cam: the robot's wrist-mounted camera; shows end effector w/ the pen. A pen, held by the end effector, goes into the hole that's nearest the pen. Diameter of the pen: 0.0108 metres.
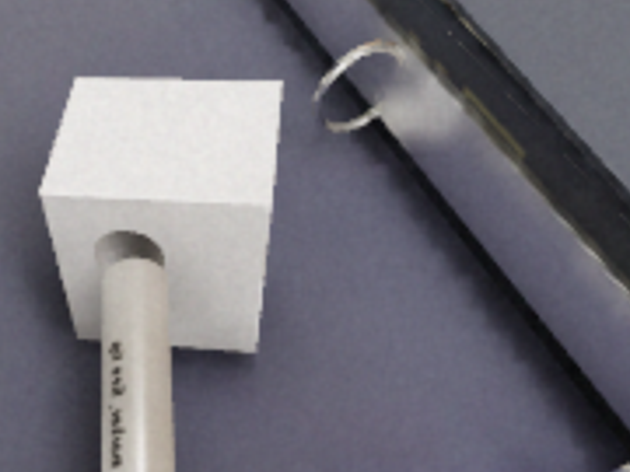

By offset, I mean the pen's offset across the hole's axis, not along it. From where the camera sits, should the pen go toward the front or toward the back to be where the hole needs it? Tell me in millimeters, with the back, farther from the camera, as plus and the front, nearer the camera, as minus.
+2 mm
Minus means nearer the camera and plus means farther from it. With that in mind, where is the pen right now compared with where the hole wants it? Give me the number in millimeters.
-2 mm
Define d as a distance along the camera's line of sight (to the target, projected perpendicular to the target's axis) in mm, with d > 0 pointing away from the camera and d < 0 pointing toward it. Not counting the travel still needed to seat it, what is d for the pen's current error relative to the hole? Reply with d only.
-2
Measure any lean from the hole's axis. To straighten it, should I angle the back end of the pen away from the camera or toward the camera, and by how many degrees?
Toward the camera, 3 degrees
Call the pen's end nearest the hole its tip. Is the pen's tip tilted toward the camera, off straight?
Yes.
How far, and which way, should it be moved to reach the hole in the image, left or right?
2 mm left
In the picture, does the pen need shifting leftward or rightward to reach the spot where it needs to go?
It needs shifting leftward.
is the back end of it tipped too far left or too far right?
right
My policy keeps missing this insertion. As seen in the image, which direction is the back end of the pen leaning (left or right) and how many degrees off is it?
Right, 10 degrees
